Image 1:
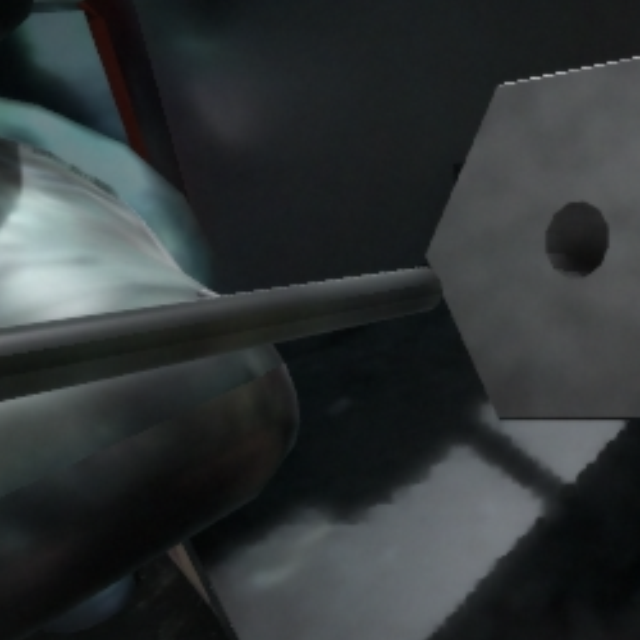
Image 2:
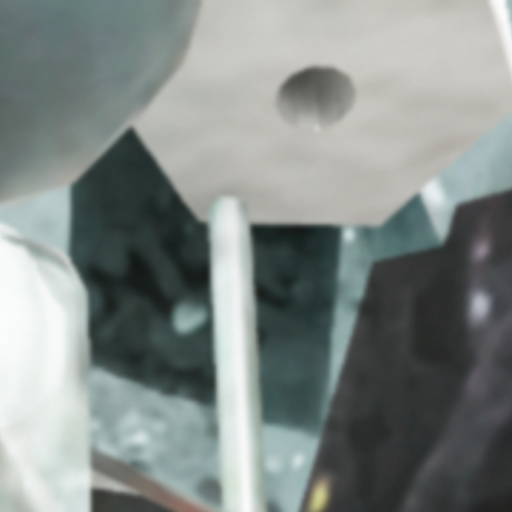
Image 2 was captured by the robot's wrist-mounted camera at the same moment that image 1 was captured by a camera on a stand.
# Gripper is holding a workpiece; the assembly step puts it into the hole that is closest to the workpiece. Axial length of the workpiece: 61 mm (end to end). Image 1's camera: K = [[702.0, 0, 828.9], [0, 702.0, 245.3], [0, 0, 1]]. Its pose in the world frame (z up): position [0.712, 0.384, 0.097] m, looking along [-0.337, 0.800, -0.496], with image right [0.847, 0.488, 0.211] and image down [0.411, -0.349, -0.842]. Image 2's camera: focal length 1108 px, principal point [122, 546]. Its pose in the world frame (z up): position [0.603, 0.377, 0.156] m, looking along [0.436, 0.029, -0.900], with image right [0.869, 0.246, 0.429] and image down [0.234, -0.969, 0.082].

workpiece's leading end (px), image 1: [429, 287]
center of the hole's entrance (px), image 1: [576, 239]
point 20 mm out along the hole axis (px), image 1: [416, 218]
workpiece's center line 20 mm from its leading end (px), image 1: [201, 328]
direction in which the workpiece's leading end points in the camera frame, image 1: [0.28, -0.09, 0.95]
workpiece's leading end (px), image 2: [228, 205]
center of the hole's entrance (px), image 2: [315, 98]
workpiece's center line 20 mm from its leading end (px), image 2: [237, 374]
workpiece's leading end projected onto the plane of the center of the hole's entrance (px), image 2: [226, 133]
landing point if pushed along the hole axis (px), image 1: [511, 290]
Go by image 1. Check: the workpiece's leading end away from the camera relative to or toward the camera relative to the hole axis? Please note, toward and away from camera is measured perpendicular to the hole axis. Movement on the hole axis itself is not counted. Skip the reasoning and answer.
away
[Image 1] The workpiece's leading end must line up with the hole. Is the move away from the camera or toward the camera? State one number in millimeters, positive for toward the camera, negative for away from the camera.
8.4
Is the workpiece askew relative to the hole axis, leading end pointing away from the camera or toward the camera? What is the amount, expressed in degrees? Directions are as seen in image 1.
4° away
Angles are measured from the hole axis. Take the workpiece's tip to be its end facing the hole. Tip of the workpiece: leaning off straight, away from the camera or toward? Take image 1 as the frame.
Away
